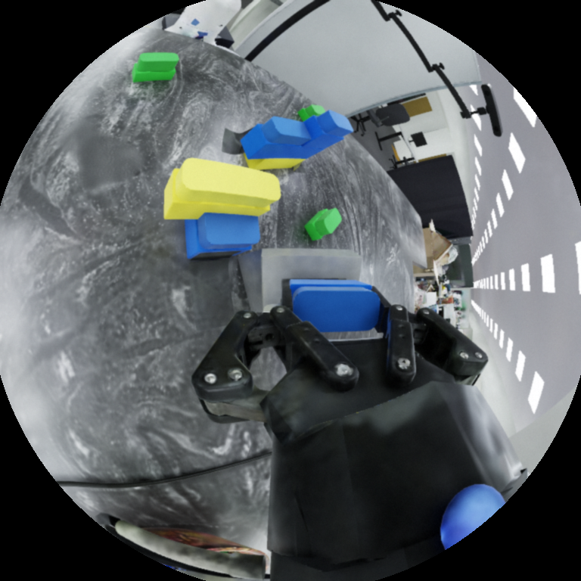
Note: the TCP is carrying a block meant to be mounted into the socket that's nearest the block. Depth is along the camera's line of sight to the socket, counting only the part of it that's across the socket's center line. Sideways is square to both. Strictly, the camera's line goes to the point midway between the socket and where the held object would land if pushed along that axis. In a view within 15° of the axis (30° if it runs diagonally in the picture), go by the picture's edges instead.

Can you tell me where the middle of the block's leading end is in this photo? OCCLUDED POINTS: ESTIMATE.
[323, 296]
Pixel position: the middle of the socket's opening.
[314, 293]
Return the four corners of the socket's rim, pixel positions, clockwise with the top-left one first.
[281, 278], [346, 278], [342, 307], [281, 309]
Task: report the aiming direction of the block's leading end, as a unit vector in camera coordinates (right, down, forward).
[-0.02, -0.15, 0.99]
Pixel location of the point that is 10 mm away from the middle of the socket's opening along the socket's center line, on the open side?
[316, 298]
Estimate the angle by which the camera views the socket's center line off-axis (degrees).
27
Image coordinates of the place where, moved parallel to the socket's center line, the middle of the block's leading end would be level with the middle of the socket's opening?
[320, 291]
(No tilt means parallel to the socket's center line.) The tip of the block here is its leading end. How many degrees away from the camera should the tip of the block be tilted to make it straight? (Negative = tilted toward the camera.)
-15°
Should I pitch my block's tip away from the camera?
No.
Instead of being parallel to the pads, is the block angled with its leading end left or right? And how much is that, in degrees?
0°
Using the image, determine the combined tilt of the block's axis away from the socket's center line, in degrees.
15
